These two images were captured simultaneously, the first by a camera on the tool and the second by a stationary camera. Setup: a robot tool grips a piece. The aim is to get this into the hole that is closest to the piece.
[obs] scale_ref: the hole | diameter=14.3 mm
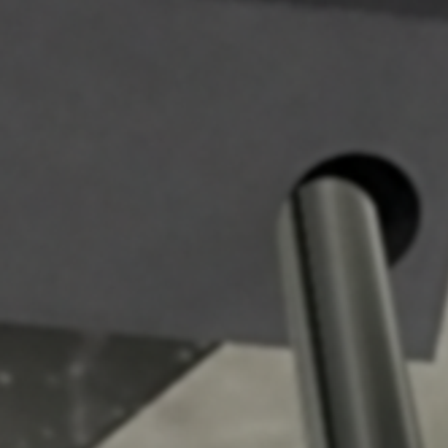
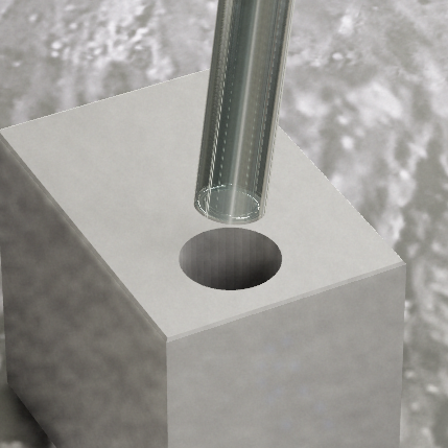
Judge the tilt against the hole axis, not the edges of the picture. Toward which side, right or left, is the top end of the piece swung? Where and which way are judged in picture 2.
right
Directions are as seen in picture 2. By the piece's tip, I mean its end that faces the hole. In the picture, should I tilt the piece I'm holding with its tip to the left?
No
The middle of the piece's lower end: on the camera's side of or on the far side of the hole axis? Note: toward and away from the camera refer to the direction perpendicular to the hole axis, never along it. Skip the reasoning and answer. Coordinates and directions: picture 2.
Far side
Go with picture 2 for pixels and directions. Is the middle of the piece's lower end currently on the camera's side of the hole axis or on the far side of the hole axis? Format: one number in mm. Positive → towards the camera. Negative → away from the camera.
-3.8
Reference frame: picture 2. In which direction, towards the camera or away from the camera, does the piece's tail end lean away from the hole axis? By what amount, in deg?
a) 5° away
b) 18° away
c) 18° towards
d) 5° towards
a
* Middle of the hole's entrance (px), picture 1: [352, 217]
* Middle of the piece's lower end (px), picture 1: [326, 228]
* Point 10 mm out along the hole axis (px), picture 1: [358, 264]
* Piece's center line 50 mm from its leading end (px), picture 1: [358, 416]
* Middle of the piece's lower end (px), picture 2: [230, 205]
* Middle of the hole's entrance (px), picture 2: [230, 258]
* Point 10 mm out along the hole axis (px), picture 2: [230, 200]
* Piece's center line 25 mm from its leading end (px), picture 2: [250, 47]
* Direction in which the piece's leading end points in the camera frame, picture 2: [-0.15, 0.83, 0.53]
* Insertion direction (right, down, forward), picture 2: [-0.05, 0.79, 0.62]
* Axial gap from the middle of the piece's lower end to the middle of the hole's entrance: 6.4 mm
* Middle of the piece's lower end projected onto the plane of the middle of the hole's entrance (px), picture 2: [230, 242]
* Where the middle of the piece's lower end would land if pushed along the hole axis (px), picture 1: [323, 199]
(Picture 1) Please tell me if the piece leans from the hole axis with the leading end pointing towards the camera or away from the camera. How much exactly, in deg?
Away, 8°
